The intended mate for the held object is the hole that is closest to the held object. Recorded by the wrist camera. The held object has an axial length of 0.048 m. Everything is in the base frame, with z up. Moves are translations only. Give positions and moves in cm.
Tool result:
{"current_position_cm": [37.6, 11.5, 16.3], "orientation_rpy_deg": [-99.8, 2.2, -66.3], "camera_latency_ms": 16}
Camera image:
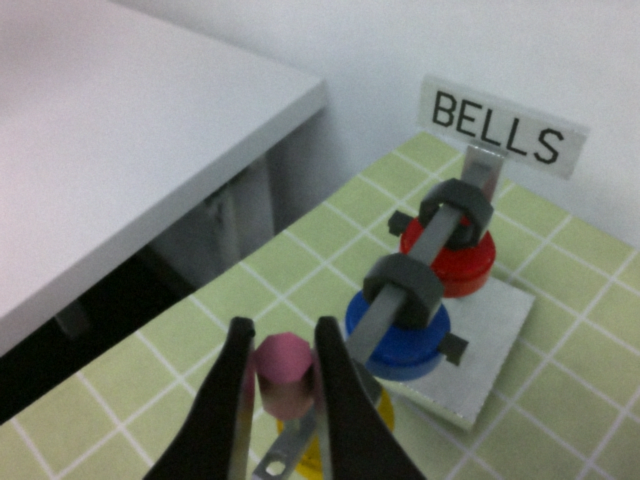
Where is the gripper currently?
[37.6, 11.5, 16.3]
